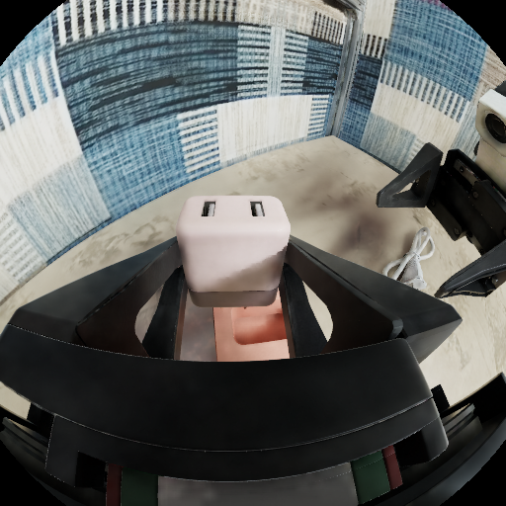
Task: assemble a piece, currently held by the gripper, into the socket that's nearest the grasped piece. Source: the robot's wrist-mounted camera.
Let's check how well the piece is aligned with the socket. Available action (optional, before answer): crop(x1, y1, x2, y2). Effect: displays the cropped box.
crop(160, 200, 390, 430)
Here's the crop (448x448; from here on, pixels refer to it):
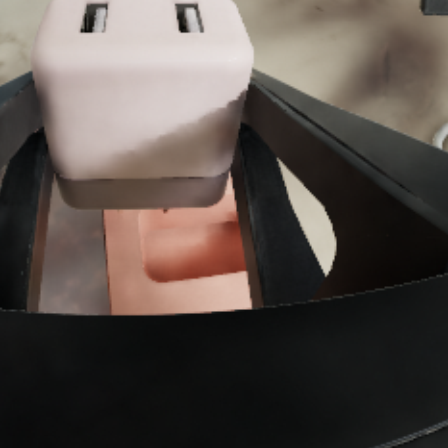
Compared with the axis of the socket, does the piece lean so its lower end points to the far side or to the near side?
Near side
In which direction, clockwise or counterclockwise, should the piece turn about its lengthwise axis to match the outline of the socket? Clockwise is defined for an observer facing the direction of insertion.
Counterclockwise
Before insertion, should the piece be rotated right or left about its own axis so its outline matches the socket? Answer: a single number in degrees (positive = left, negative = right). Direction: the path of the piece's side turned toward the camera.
-4
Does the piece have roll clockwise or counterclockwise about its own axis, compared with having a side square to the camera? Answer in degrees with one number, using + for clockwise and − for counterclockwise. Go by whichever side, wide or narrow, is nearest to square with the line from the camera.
-1
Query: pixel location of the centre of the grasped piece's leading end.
(142, 206)
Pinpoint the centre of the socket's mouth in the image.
(204, 236)
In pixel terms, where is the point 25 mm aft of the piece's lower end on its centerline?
(141, 148)
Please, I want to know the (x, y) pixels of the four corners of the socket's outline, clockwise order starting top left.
(136, 204), (255, 191), (274, 266), (145, 284)
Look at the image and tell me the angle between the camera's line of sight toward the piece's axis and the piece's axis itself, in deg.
35
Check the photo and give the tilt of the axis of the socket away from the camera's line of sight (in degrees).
20
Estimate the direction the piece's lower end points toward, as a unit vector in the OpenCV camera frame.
[-0.06, 0.75, 0.65]
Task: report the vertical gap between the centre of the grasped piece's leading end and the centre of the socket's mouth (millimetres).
24
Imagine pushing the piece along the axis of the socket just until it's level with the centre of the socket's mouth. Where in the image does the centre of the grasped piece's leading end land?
(144, 233)
